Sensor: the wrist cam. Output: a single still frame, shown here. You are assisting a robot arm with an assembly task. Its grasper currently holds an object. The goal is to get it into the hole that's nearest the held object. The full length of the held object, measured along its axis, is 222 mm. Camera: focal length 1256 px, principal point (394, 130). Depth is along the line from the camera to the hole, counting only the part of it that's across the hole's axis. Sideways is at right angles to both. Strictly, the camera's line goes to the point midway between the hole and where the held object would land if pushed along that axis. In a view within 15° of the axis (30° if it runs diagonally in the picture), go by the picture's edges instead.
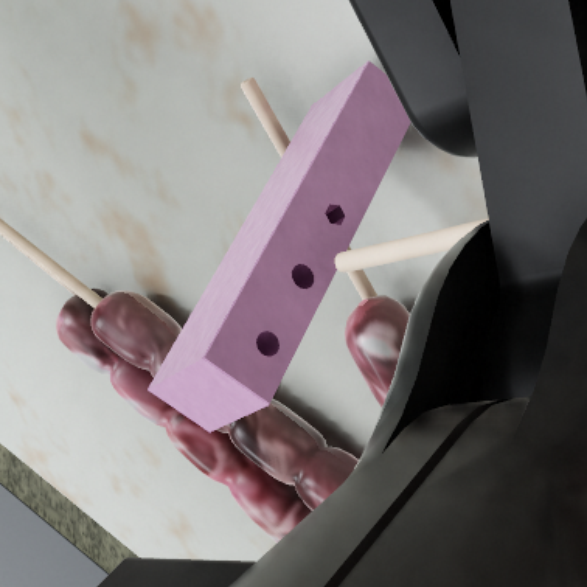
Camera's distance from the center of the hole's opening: 27.2 cm
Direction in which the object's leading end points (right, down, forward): [-0.65, 0.23, 0.73]
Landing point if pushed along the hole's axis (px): (304, 284)
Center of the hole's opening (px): (302, 276)
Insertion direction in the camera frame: [-0.54, 0.38, 0.75]
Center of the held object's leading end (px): (341, 262)
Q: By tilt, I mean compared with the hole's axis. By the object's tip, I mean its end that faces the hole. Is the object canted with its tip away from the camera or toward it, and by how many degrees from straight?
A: Tip toward the camera, 2°
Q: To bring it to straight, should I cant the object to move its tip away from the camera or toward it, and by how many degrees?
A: Tip away from the camera, 2°
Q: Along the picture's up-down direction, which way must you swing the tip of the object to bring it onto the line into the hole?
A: Downward
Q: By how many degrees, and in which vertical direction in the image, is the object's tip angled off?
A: 10° up
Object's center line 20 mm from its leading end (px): (404, 246)
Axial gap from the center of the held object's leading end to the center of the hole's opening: 15 mm
